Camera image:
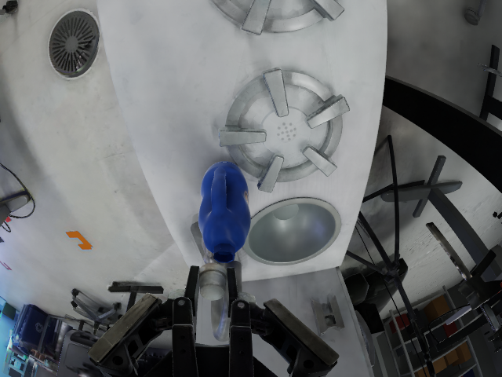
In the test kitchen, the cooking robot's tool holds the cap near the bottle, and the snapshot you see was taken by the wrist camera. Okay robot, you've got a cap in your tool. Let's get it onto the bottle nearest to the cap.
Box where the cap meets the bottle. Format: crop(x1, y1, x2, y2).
crop(160, 230, 260, 330)
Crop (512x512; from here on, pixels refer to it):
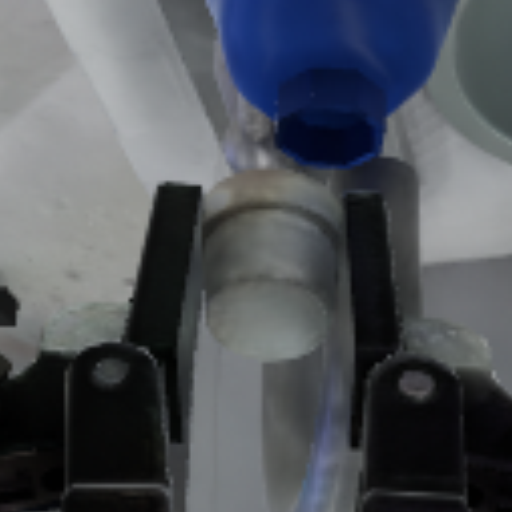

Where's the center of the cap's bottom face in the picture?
(271, 224)

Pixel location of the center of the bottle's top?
(330, 138)

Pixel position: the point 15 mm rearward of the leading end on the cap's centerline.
(268, 283)

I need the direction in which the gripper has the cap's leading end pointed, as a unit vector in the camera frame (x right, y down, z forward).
[-0.11, -0.30, 0.95]

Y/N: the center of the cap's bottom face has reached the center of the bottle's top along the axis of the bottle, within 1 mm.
No

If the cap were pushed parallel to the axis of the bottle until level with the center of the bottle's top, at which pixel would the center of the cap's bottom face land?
(274, 153)

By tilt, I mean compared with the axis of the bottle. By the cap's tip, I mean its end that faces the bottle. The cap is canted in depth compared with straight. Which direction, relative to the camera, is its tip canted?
Away from the camera

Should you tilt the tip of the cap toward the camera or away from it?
toward

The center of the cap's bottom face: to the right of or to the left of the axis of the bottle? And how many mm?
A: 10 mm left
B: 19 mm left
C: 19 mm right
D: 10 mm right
A

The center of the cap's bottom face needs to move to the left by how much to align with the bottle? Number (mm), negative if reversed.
-10

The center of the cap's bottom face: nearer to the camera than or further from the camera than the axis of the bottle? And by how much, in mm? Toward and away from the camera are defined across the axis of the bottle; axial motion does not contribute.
5 mm further

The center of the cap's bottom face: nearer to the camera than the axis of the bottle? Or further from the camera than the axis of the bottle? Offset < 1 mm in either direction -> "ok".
Further

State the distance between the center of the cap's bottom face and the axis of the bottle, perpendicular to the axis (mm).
11
